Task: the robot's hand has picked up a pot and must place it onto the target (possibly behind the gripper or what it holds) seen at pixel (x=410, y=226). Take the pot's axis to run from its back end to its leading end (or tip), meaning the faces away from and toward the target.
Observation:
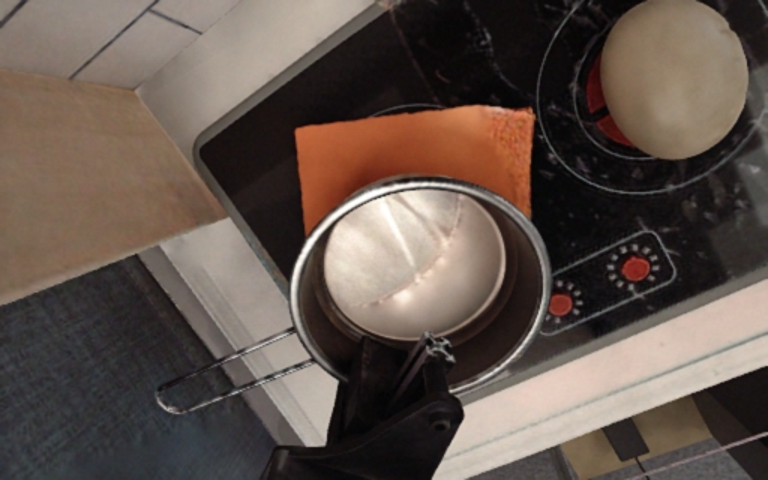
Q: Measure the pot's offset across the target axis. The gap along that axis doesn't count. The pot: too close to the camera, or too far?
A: Too far
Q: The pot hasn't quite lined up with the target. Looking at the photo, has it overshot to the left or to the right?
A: It has overshot to the right.
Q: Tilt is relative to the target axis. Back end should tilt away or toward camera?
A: toward
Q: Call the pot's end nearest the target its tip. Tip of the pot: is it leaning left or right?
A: Left.
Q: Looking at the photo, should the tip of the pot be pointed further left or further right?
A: It should be pointed further right.
